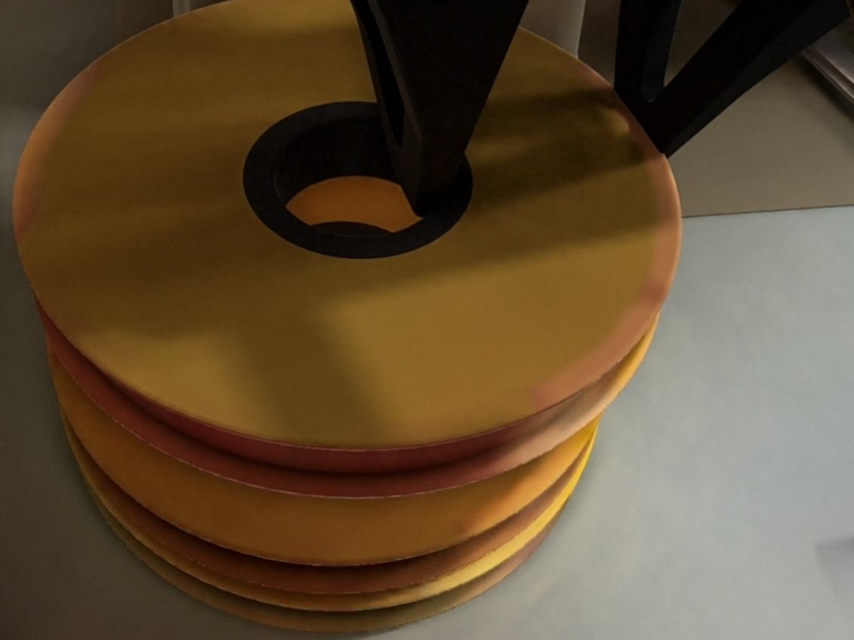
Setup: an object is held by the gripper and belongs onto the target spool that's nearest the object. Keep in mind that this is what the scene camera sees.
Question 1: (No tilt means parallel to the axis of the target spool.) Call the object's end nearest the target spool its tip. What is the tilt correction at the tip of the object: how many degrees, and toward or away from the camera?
4.9° away from the camera
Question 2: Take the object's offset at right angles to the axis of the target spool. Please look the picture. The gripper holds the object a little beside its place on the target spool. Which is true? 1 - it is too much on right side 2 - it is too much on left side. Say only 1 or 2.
1
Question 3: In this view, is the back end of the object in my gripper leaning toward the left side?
Yes
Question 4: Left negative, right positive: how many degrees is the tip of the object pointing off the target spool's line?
1.7°
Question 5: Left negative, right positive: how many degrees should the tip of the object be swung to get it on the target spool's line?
-1.7°
